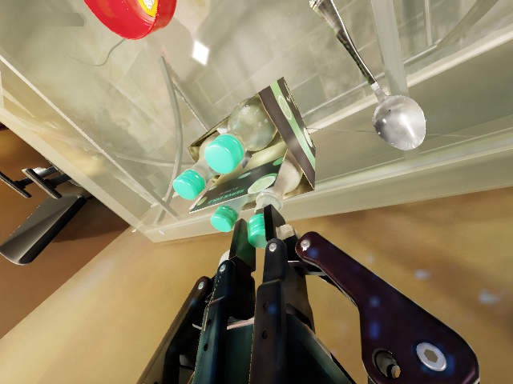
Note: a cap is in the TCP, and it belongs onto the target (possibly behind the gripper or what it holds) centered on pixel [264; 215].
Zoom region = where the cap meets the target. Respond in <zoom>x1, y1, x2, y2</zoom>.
<zoom>190, 180, 290, 280</zoom>
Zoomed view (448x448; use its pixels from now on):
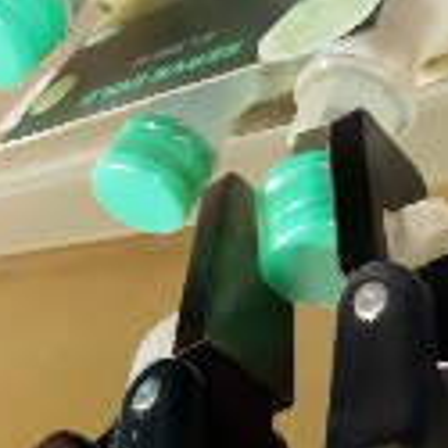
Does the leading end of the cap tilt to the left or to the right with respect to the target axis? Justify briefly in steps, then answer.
Leading end at (321, 193)
10 mm back along its center line: (327, 236)
If it were straight, that would be at (305, 235)
The difference has a component of 20.7 px to the right
At about 5.54 px/mm, that's 20.7 / 5.54 = 3.7 mm
Its back end leans asin(3.7 / 10) = 22° that way, so its leading end points to the left
=> Left
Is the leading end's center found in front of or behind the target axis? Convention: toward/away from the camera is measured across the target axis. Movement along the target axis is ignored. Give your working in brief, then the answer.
Leading end at (321, 193), target at (332, 158)
Gap along the axis ≈ 6.9 mm
Pushed straight on, it lands at (332, 167)
Its miss has a component of 8.2 px away from the viewer
Scale that way ≈ 3.23 px/mm
Offset = 8.2 / 3.23 = 2.5 mm
=> Behind
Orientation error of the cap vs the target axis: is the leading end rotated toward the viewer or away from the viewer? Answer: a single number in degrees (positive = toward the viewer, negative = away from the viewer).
-6
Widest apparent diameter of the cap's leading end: 132 px
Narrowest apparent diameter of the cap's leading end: 85 px
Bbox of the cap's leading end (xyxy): [255, 148, 387, 234]
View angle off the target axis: 50°
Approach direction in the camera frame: [0.32, -0.62, 0.71]
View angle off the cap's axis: 51°
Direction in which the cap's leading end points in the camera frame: [-0.07, -0.64, 0.76]
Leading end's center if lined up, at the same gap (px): (322, 184)
